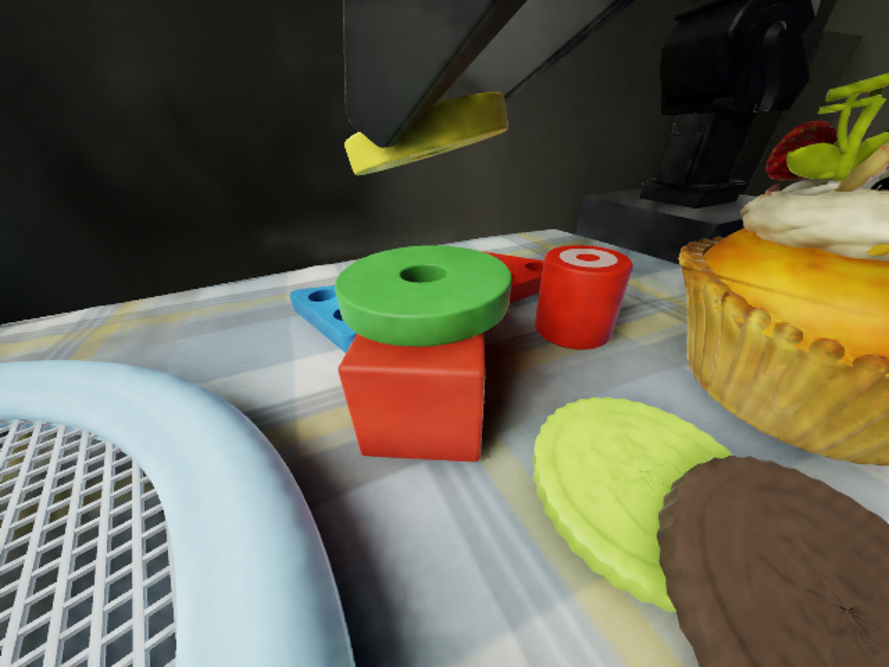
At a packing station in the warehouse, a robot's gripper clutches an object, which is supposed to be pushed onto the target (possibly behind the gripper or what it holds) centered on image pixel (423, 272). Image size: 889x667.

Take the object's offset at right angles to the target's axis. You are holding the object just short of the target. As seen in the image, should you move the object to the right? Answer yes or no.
No
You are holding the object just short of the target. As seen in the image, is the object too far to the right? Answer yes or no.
Yes
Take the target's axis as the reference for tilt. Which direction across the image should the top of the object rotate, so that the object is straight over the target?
Right
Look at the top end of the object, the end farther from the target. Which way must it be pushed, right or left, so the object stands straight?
Right
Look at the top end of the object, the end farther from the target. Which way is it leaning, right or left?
Left
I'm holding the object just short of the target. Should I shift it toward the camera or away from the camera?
I should shift it toward the camera.
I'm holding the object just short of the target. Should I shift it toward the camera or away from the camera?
I should shift it toward the camera.
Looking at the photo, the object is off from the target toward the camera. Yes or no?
No
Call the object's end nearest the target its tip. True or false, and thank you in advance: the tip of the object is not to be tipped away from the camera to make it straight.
False
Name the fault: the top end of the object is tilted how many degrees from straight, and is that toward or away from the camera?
6.2 degrees away from the camera
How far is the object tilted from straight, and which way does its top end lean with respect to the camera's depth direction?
6.2 degrees, top end away from the camera
